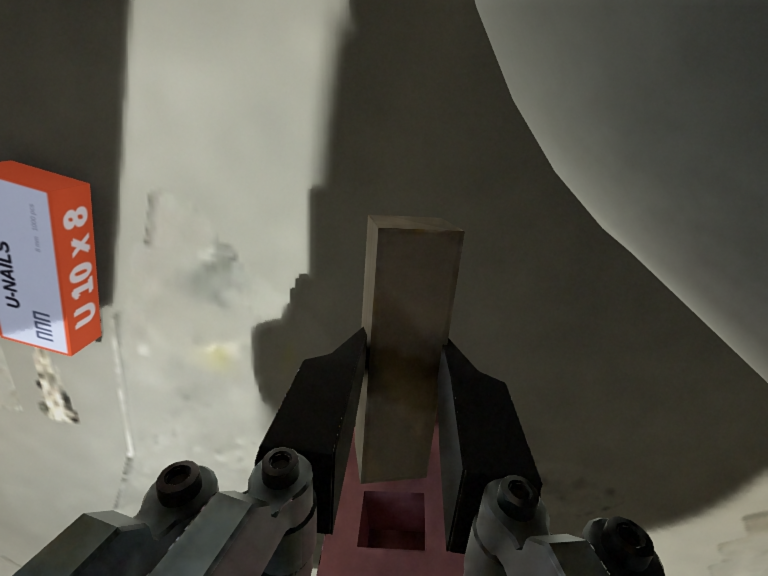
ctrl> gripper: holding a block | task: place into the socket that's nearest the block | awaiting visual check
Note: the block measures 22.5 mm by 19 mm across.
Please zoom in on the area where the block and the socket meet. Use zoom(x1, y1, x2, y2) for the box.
zoom(250, 116, 710, 576)
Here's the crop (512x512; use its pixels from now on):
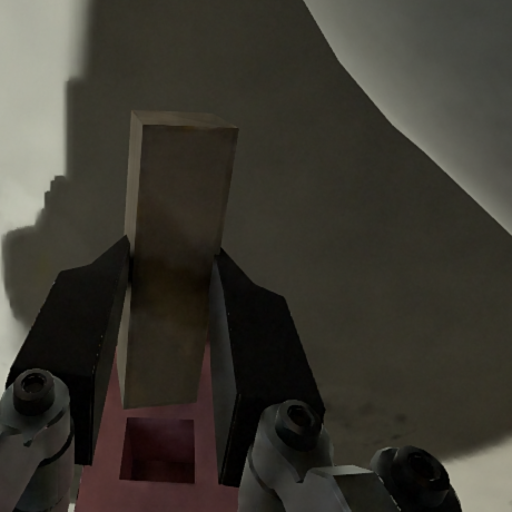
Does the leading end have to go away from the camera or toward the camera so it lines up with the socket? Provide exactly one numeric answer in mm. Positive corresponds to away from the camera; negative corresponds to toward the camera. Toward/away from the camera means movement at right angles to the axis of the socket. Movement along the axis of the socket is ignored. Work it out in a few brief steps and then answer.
Leading end at (154, 381), socket at (158, 447)
Gap along the axis ≈ 35.3 mm
Pushed straight in, it lands at (159, 447)
Its miss has a component of 0.3 px away from the camera
Scale that way ≈ 2.86 px/mm
Offset = 0.3 / 2.86 = 0.1 mm
Answer: -0.1
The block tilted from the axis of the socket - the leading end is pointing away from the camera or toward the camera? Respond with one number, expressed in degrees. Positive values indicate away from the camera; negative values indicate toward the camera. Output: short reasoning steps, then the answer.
If it were straight, the block would be seen about 37° from end-on
It's seen about 44° from end-on
Its tail end leans 44 - 37 = 7° away from the camera, so its leading end points toward the camera
Answer: -7
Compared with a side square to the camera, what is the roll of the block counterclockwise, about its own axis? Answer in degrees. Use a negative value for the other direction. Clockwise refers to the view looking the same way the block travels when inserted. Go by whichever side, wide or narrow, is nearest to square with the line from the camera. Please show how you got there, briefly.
Across its leading end, its midline runs from (119, 384) to (188, 378)
Square to the camera, that would run from (119, 376) to (189, 386)
So it's rolled about 15° counterclockwise
Answer: 15
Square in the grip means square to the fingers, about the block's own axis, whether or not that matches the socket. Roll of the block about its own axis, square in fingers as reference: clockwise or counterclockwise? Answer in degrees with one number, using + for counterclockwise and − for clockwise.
15
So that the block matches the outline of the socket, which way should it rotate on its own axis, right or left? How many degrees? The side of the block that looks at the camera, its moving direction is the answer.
14° left
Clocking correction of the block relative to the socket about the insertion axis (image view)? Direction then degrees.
CW 14 deg
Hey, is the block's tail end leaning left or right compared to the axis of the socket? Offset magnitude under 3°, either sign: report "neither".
Right
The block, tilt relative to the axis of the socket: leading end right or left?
Left
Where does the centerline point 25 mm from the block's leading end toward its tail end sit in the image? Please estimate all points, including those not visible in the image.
(161, 316)
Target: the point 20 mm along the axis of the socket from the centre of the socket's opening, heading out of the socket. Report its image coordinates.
(155, 412)
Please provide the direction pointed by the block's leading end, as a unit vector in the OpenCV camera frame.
[-0.08, 0.93, 0.35]
